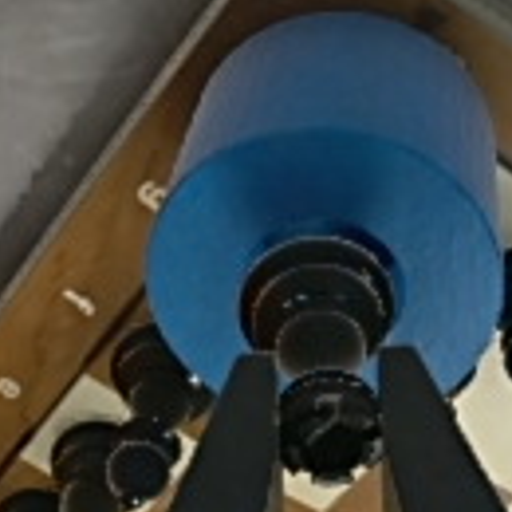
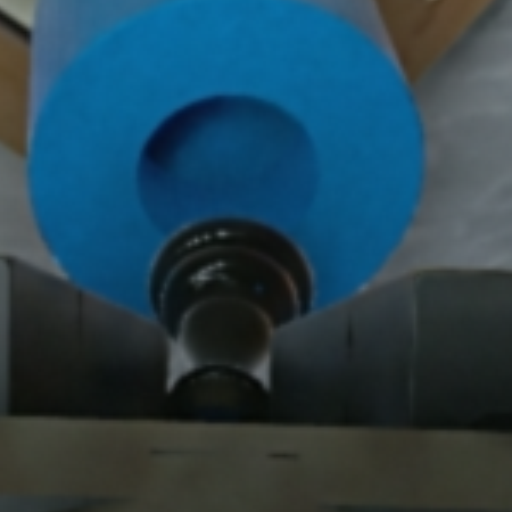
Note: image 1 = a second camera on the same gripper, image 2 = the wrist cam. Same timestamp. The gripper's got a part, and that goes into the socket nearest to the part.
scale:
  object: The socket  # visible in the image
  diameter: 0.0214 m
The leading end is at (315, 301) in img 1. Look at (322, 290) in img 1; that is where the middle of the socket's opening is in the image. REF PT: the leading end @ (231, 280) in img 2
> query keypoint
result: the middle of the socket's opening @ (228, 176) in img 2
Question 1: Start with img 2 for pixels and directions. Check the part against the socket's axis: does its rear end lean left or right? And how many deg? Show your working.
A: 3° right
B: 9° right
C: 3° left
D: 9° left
Leading end at (231, 280)
20 mm back along its center line: (220, 393)
If it were straight, that would be at (249, 387)
The difference has a component of 29.2 px left
At about 9.81 px/mm, that's 29.2 / 9.81 = 3.0 mm
Its rear end leans asin(3.0 / 20) = 9° that way, so its leading end points right
=> D

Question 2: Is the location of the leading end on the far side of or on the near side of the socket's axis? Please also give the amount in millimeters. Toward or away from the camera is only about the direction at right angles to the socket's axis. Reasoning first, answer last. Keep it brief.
Img 2: leading end at (231, 280), socket at (228, 176)
Img 1: leading end at (315, 301), socket at (322, 290)
Let g be the gap along the axis, d the offset away from img 2's camera, and s the offset to the right in img 2
s ≈ -1.6 mm
In img 2 it looks 11.5 mm out along the axis: 0.5 g + 0.87 d + 0.01 s = 11.5
In img 1 it looks 1.4 mm out along the axis: 0.56 g - 0.78 d + 0.27 s = 1.4
Solving: g = 12.1 mm, d = 6.3 mm
=> Far side, 6.3 mm

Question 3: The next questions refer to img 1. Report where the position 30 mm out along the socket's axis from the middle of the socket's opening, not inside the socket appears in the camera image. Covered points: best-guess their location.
(299, 440)

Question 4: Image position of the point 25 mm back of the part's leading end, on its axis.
(328, 427)

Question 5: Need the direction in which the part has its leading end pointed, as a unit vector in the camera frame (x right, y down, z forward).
[-0.06, -0.35, 0.93]

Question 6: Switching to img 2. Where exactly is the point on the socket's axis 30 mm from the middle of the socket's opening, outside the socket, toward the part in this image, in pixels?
(253, 322)

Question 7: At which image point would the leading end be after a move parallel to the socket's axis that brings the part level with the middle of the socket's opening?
(222, 224)

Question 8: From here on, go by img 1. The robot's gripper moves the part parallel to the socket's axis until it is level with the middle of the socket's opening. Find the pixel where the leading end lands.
(324, 247)

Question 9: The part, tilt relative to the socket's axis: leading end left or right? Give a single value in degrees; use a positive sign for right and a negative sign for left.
-8

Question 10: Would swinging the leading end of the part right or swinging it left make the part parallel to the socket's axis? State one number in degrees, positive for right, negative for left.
8
